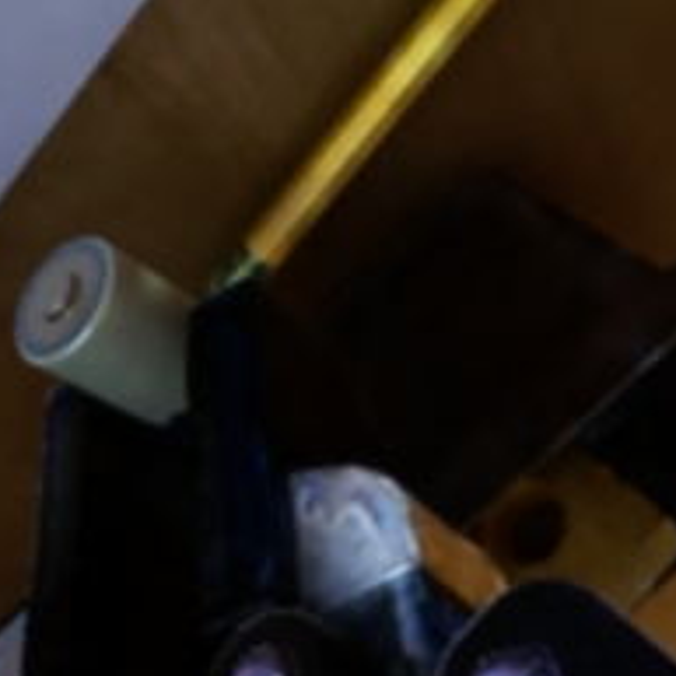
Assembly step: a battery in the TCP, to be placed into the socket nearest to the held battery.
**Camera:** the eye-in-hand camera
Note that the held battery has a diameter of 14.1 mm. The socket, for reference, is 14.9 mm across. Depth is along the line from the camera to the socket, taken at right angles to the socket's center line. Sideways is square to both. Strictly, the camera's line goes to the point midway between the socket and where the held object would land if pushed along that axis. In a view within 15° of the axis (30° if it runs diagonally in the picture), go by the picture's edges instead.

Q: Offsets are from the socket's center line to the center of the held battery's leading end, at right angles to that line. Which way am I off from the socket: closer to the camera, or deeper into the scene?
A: Deeper into the scene.
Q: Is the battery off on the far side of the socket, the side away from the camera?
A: Yes
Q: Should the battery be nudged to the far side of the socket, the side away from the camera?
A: No
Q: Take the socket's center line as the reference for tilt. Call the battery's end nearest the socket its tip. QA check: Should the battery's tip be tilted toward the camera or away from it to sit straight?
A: The tip should be tilted 14.8° away from the camera.
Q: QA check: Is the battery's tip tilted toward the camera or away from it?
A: The tip is tilted 14.8° toward the camera.
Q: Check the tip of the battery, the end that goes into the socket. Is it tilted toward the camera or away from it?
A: Toward the camera
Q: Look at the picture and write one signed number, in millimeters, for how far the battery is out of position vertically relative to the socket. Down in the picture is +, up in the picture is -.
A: +6 mm
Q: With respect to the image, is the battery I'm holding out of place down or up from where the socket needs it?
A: down
